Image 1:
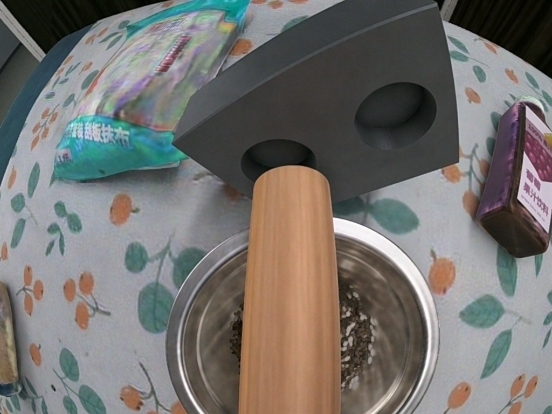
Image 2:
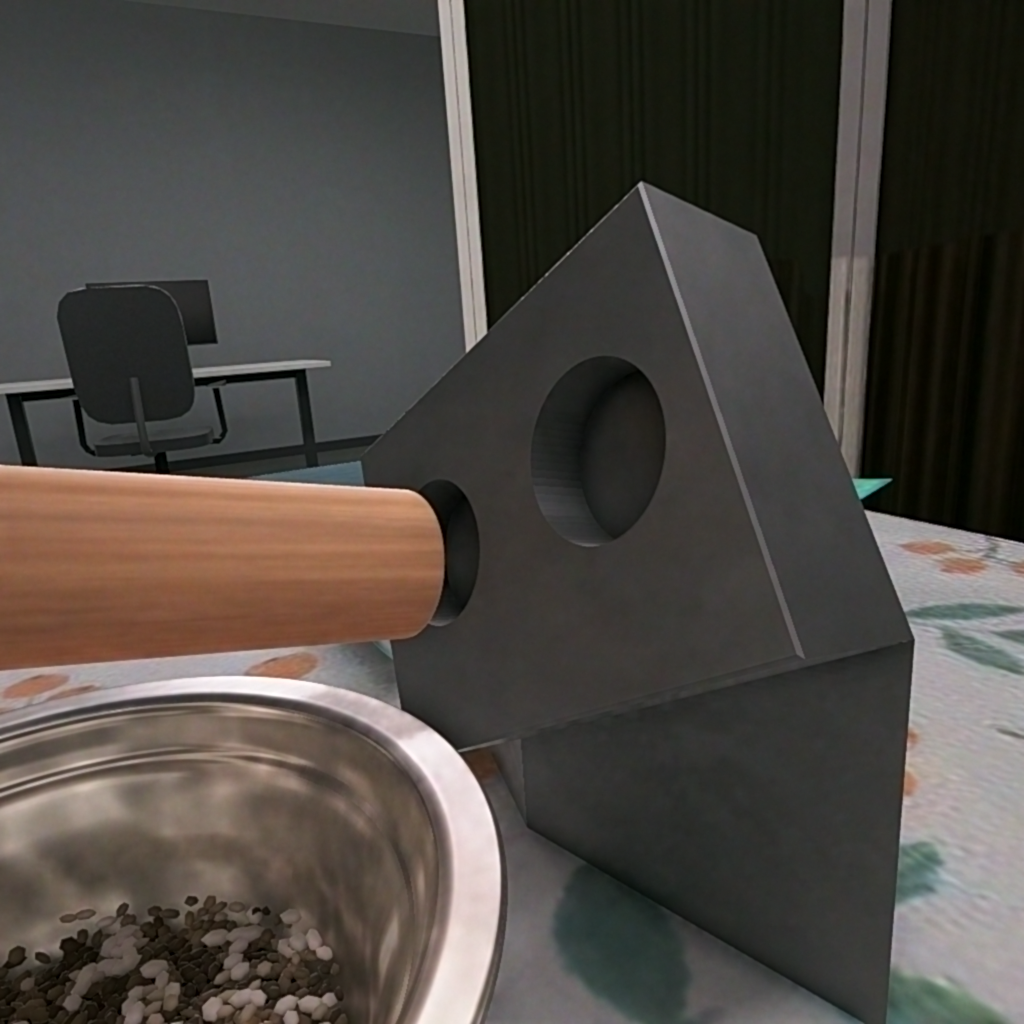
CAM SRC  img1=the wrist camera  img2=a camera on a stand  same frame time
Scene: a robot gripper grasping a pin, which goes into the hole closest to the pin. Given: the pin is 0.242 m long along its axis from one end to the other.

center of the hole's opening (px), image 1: (279, 166)
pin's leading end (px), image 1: (291, 188)
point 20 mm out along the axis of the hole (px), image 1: (278, 214)
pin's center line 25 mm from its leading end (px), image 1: (292, 256)
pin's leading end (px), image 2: (407, 563)
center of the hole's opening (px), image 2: (437, 552)
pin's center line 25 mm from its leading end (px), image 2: (270, 565)
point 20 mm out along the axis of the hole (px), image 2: (340, 552)
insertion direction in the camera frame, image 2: [0.78, 0.03, 0.63]
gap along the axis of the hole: 8.9 mm
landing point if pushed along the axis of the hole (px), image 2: (448, 563)
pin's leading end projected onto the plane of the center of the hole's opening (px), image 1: (291, 168)
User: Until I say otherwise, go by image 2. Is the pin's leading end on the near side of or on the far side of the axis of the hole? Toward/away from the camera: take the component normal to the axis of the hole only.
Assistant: near side
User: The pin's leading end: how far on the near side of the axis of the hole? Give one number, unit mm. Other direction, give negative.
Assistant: 4.1
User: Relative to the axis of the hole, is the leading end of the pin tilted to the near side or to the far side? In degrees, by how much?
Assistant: near side, 1°
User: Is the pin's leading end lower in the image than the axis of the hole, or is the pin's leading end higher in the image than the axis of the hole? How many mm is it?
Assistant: lower, 2.1 mm
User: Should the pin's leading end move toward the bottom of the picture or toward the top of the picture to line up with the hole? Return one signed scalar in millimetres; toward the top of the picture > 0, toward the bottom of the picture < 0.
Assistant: 2.1
